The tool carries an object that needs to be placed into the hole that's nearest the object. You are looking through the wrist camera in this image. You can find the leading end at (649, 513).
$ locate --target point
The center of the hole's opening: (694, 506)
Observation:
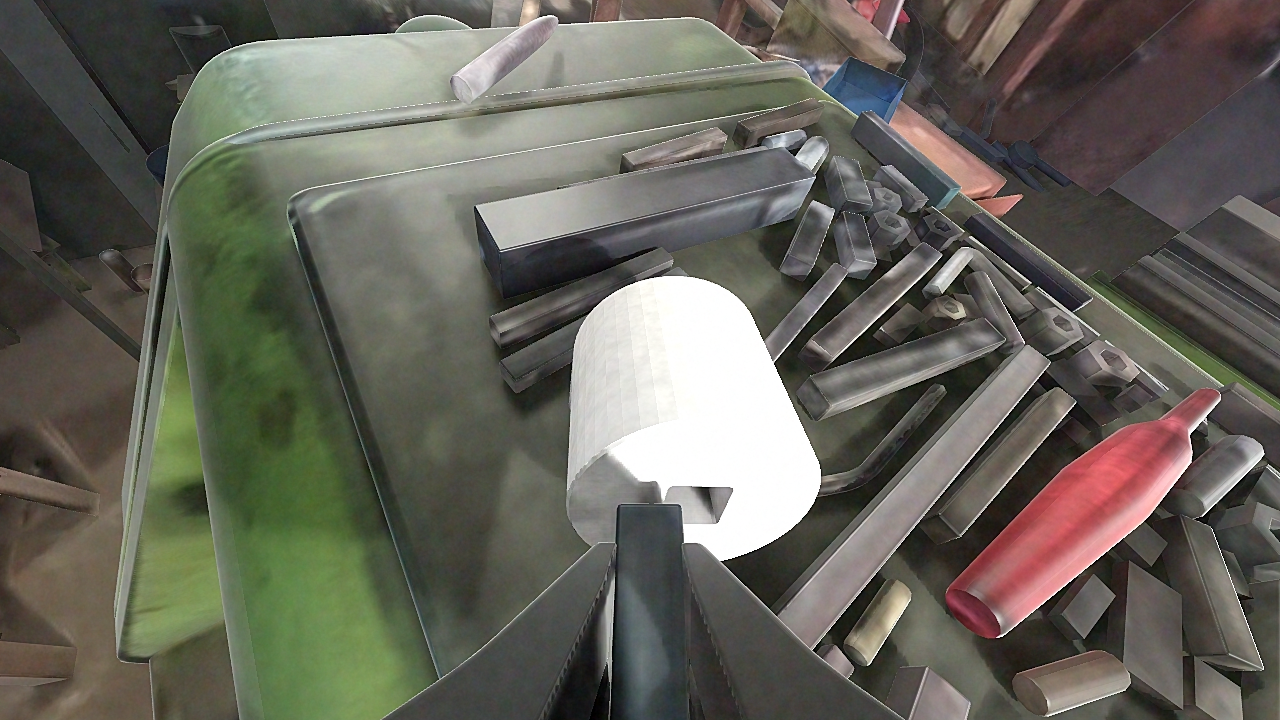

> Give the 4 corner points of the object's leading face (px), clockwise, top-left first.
(616, 501), (682, 501), (679, 523), (619, 523)
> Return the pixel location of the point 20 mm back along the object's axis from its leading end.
(650, 665)
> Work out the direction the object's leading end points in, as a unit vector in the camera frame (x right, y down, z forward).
[0.01, -0.80, 0.60]
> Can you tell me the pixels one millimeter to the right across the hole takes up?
5.9
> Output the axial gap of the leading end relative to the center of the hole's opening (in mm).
4 mm
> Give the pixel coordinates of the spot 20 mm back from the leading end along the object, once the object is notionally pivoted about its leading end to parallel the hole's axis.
(664, 657)
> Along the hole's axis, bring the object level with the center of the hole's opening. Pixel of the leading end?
(647, 492)
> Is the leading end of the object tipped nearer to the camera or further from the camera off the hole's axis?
Nearer
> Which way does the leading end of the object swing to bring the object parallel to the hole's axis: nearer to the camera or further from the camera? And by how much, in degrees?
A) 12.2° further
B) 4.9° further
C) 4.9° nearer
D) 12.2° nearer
A
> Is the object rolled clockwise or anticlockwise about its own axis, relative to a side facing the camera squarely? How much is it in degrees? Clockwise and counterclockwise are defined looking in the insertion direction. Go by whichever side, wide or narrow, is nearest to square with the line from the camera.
Clockwise, 0.1°
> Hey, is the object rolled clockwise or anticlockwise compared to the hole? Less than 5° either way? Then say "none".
Anticlockwise
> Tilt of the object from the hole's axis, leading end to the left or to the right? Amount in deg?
Right, 6.4°
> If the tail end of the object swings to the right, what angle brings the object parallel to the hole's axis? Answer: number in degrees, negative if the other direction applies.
6.4
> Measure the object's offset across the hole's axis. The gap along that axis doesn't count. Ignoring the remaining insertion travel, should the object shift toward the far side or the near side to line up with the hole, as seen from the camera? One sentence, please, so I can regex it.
It should shift toward the far side.
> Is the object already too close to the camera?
Yes
